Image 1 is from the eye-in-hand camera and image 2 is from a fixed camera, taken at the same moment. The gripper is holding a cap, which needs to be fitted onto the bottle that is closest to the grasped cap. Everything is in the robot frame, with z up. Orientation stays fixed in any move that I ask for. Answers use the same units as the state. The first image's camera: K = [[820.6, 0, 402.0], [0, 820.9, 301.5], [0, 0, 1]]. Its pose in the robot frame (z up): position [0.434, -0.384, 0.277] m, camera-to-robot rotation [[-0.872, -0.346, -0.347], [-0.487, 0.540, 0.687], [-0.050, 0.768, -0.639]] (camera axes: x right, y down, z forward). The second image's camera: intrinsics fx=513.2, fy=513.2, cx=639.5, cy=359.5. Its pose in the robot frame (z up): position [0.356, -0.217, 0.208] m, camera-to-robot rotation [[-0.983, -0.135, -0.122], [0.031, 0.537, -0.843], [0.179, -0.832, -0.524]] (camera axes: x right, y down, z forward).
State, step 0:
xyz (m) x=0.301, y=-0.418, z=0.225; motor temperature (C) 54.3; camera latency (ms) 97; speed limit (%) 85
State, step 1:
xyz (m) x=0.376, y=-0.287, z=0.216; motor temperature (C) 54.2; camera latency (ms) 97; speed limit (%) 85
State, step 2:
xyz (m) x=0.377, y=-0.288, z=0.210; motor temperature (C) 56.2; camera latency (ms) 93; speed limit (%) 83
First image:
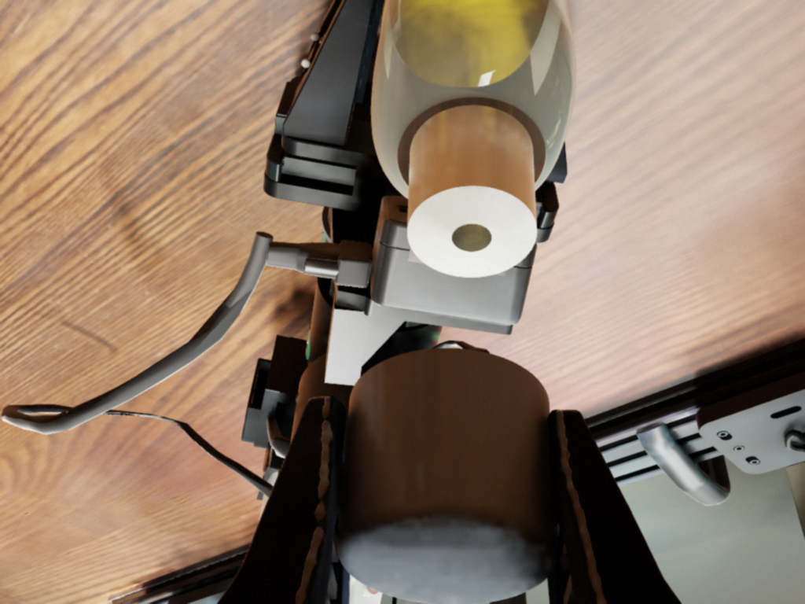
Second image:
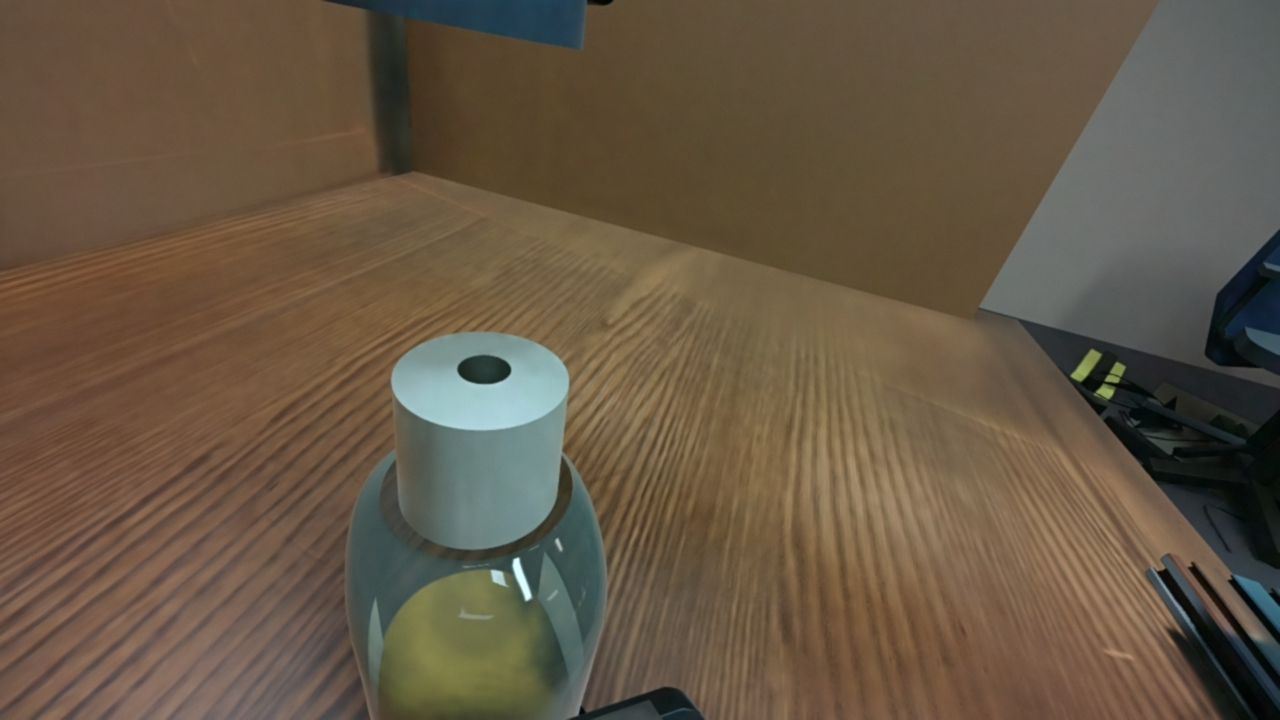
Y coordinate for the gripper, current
-0.288

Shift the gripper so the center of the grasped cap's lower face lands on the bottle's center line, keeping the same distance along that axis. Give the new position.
x=0.370, y=-0.285, z=0.210
